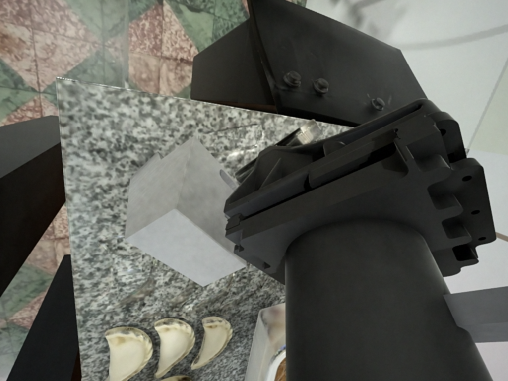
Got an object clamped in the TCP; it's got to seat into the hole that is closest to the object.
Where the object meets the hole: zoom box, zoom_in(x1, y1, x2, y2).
zoom_in(170, 90, 340, 260)
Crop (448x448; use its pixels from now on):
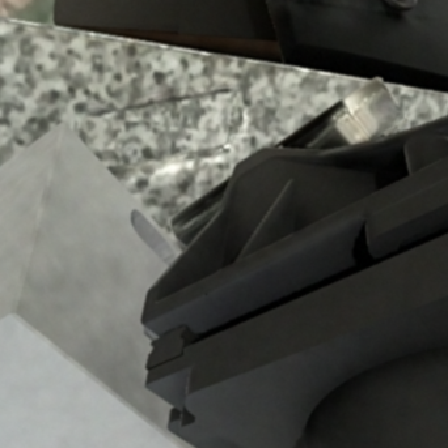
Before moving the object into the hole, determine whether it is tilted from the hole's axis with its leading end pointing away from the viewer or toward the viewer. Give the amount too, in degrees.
Away, 6°
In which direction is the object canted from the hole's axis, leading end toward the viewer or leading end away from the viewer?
Away
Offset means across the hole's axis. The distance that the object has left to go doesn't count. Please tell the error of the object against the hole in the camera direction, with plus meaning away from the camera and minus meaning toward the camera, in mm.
-6 mm
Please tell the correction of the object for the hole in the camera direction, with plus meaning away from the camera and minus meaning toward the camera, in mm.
+6 mm
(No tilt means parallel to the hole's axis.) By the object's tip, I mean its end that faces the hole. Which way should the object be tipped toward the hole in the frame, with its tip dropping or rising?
rising
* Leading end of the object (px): (191, 243)
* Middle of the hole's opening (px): (155, 240)
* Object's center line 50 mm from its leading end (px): (315, 161)
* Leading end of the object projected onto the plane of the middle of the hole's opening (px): (160, 262)
